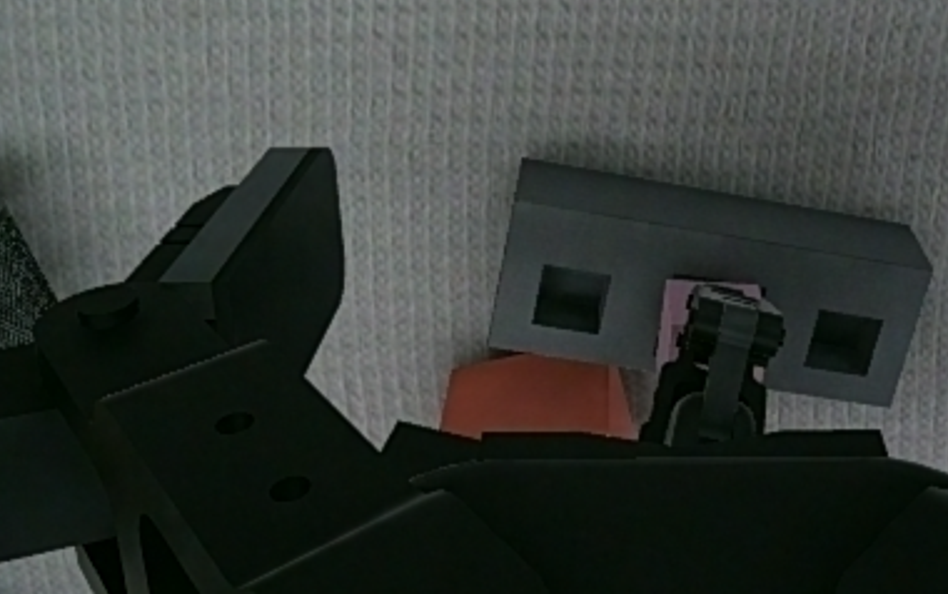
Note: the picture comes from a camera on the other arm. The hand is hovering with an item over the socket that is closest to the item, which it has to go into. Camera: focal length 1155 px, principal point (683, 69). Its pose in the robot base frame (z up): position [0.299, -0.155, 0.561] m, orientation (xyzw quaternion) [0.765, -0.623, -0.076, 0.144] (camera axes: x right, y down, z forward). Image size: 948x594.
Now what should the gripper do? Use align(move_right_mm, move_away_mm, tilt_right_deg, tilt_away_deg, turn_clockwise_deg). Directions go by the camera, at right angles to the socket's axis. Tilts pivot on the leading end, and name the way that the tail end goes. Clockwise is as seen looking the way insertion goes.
align(1.1, 5.0, 1, 0, 6)
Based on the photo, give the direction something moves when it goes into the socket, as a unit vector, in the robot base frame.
[0.00, 0.00, -1.00]
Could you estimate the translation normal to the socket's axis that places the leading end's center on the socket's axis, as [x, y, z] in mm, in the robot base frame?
[-4.3, -2.7, 0.0]
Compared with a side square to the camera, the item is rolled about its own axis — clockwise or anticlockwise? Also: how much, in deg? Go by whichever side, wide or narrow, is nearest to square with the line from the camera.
13° clockwise
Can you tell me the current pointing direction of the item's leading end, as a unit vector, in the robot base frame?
[0.00, -0.02, -1.00]
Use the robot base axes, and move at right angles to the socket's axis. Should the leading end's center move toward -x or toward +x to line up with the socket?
-x
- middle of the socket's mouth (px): (709, 322)
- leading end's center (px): (706, 322)
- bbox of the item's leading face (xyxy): [656, 278, 758, 364]
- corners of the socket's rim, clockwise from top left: (672, 272), (767, 288), (745, 369), (652, 355)
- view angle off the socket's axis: 31°
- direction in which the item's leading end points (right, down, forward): [-0.05, -0.32, 0.95]
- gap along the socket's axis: 8.0 mm
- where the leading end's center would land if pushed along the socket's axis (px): (705, 311)
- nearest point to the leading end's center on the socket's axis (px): (711, 333)
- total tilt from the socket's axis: 1°
